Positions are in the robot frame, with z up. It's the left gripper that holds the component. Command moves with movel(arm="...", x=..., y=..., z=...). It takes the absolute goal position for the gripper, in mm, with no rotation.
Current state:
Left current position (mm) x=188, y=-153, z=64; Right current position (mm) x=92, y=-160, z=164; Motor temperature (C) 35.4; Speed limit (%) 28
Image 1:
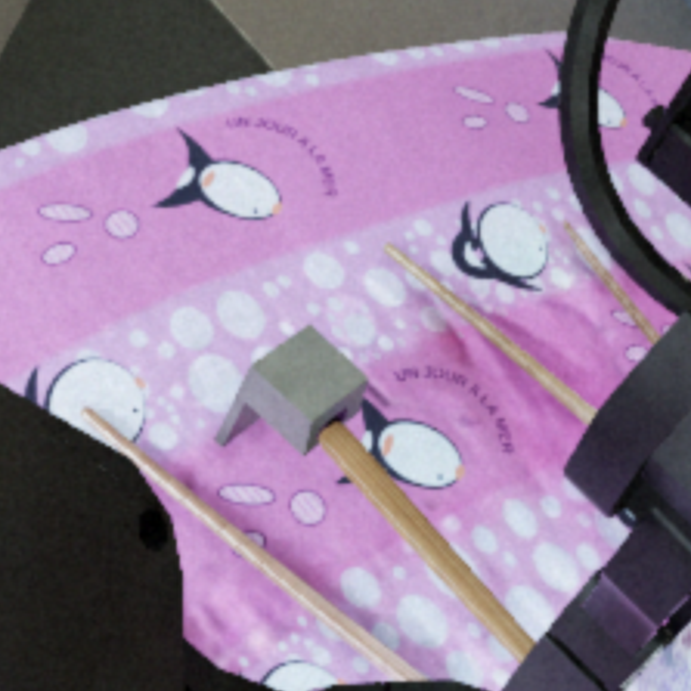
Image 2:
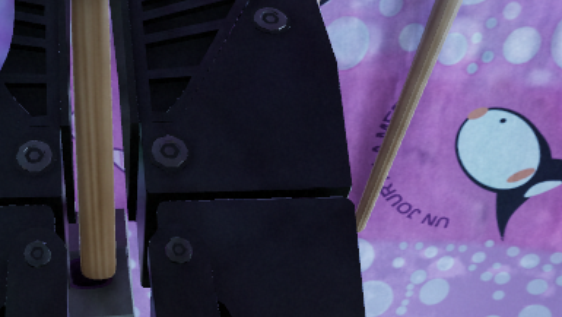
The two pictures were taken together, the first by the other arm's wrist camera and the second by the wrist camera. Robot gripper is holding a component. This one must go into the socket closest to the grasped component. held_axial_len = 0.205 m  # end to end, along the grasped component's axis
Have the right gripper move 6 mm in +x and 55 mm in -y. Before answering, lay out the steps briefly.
Now at x=92, y=-160, z=164
Move by x=6, y=-55, z=0
x: 92 + 6 = 98
y: -160 - 55 = -215
z: 164 + 0 = 164
Answer: movel(arm="right", x=98, y=-215, z=164)
